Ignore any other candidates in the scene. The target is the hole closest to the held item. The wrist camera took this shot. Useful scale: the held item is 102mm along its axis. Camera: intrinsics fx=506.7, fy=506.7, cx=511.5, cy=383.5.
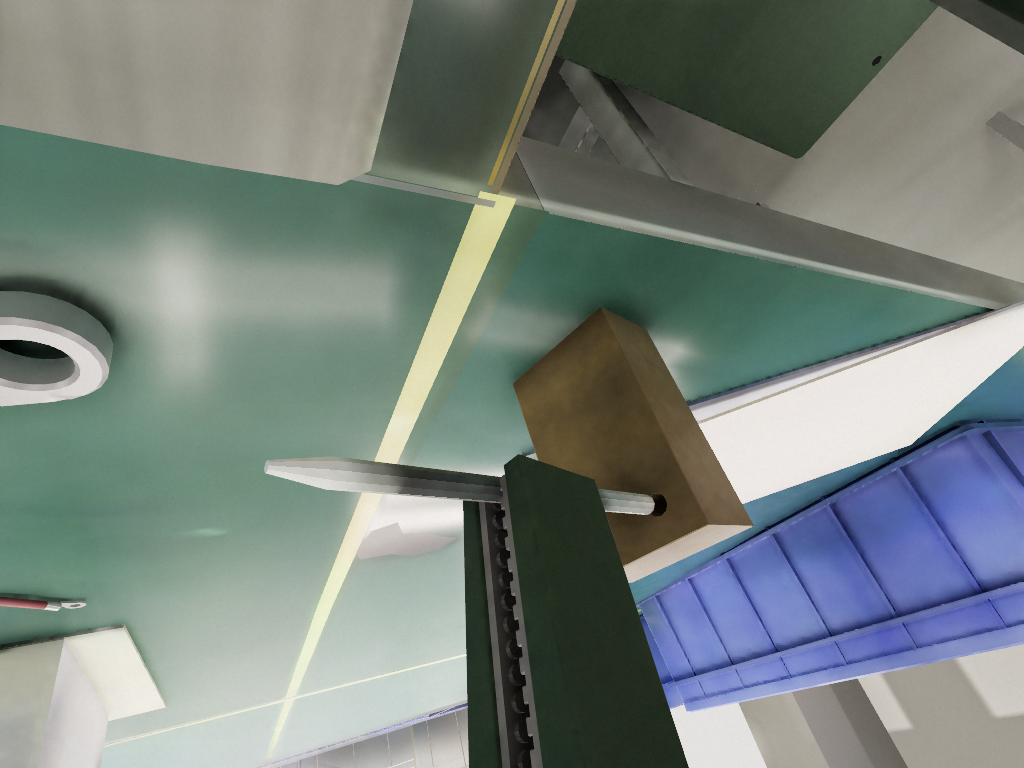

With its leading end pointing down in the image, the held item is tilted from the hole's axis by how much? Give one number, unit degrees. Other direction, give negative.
1
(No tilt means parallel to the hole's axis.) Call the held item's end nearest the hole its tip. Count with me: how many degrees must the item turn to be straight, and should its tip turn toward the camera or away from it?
2 degrees, away from the camera.
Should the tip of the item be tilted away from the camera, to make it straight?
Yes
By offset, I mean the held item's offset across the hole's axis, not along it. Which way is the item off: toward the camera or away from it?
Away from the camera, 2 mm.
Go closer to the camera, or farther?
Closer.
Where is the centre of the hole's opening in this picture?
(656, 504)
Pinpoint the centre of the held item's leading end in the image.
(648, 504)
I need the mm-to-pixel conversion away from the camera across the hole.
3.2
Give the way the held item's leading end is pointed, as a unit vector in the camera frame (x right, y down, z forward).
[0.74, 0.21, 0.64]
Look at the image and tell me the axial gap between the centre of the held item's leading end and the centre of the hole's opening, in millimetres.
1 mm
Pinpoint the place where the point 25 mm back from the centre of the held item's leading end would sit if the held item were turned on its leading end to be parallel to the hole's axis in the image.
(593, 501)
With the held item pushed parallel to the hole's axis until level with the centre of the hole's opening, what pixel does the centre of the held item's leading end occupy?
(649, 505)
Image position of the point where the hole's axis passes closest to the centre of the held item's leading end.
(655, 504)
